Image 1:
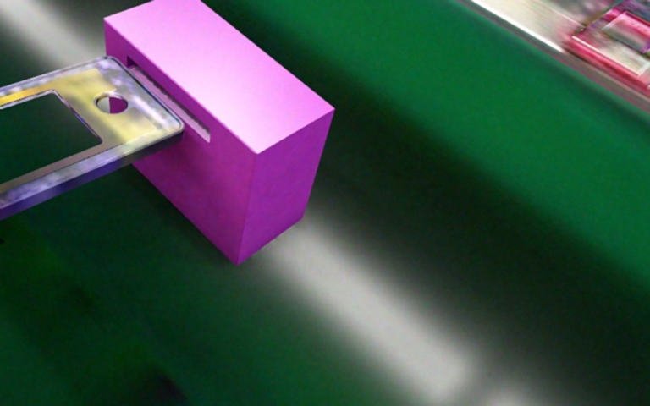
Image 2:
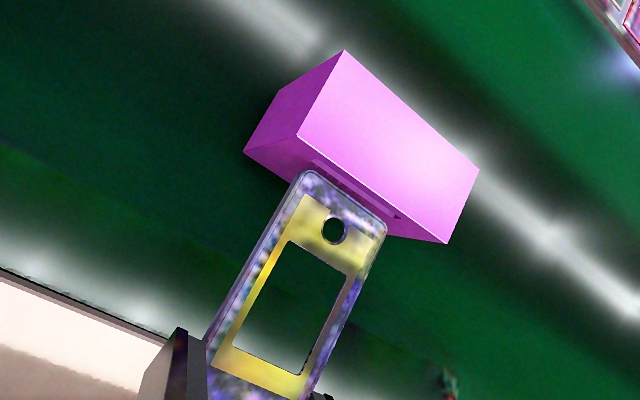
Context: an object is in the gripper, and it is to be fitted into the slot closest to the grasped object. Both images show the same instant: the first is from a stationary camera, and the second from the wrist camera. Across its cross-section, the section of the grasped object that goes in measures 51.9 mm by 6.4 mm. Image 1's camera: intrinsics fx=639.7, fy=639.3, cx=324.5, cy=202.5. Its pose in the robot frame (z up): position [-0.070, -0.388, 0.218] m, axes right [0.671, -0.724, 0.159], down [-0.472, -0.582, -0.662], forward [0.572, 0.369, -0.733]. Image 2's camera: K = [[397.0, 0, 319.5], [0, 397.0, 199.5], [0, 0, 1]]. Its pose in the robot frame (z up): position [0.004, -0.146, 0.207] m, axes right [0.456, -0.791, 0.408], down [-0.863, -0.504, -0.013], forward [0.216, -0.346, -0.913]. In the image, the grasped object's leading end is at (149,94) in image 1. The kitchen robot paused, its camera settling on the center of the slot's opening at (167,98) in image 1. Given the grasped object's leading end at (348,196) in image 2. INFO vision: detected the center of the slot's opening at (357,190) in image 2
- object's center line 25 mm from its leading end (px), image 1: (93,115)
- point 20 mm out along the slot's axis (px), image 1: (125,117)
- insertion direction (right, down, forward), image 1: [0.67, -0.47, 0.57]
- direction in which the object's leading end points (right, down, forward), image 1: [0.68, -0.42, 0.60]
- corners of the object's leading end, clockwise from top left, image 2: (303,167), (310,165), (389,224), (381,224)
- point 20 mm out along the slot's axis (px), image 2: (338,228)
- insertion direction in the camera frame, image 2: [0.46, -0.86, 0.22]
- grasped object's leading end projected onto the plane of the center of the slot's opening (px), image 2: (353,186)
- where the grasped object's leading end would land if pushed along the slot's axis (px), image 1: (160,89)

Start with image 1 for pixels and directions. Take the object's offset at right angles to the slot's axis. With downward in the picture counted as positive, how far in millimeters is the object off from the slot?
-4.2 mm

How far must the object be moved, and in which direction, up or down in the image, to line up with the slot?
4.2 mm down

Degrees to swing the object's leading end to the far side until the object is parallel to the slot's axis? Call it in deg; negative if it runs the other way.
-1

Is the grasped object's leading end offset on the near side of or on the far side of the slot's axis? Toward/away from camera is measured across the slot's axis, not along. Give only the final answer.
far side

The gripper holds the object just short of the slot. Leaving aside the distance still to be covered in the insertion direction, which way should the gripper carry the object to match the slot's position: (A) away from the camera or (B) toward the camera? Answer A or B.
B

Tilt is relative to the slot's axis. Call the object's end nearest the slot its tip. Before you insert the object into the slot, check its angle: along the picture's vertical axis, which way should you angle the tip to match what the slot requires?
Up

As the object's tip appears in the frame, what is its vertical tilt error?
Tip tilted down
